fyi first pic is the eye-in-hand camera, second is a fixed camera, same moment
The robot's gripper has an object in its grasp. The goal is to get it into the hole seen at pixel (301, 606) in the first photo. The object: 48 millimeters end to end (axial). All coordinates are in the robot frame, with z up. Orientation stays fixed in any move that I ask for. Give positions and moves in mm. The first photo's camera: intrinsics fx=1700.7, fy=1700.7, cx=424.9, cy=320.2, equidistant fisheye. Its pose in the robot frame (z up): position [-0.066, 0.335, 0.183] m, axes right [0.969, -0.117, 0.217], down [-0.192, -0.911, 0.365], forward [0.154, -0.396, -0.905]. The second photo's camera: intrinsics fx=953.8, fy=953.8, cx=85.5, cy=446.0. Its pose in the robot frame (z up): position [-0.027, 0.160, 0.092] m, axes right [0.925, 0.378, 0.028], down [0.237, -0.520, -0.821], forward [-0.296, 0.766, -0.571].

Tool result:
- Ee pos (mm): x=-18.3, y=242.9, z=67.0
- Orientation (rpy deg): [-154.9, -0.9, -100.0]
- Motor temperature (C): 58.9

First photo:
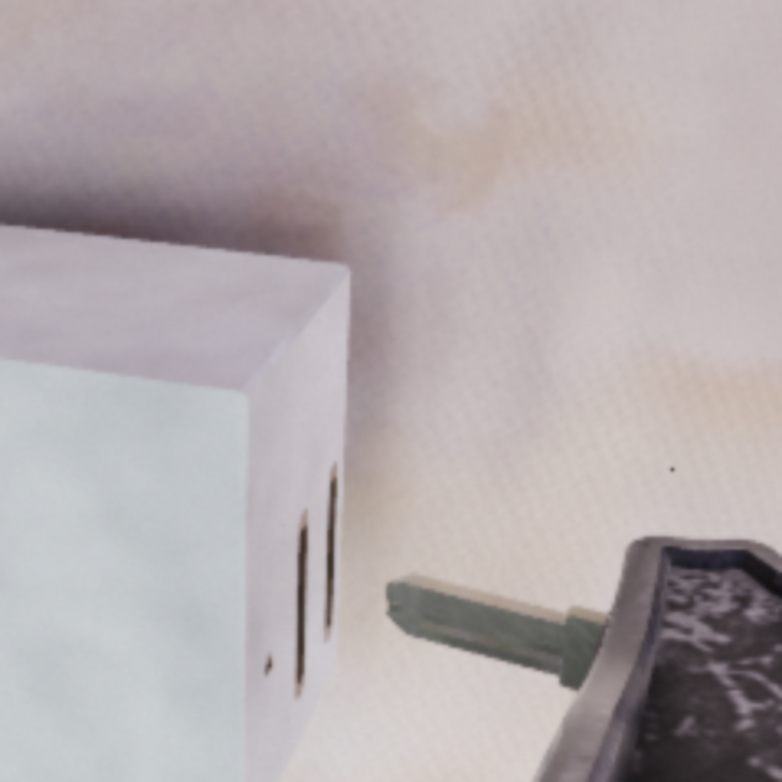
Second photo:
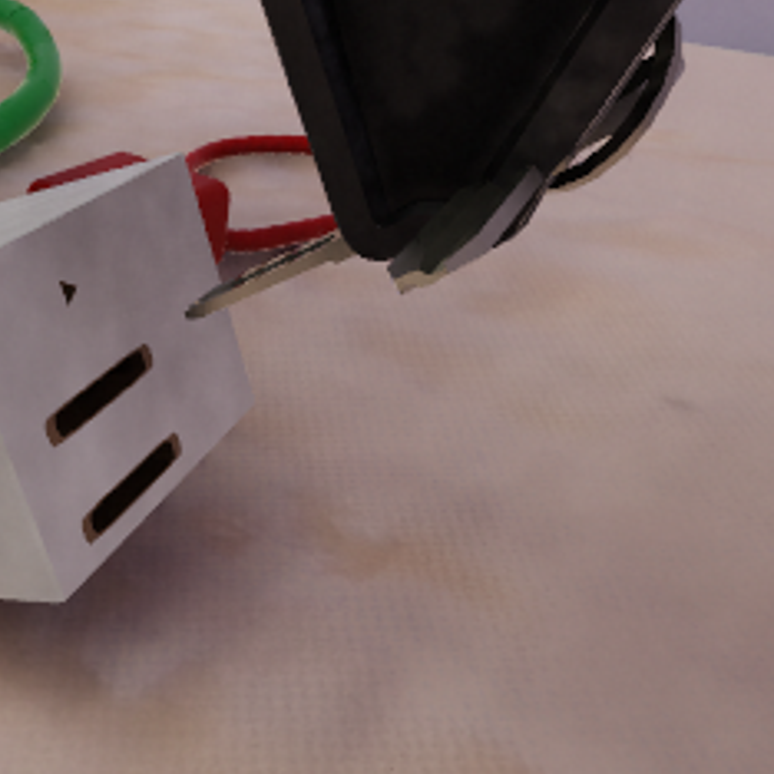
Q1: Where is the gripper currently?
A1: x=-18.3, y=242.9, z=67.0
